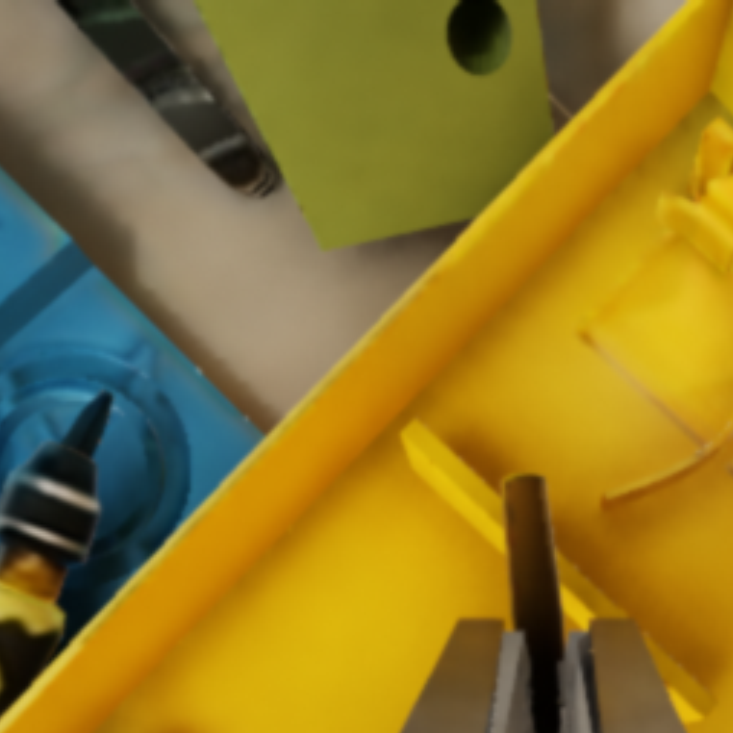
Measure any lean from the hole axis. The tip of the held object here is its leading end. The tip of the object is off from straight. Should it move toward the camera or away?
away

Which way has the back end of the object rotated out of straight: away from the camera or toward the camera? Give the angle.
Away from the camera, 25°

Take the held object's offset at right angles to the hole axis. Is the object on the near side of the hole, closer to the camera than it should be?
Yes
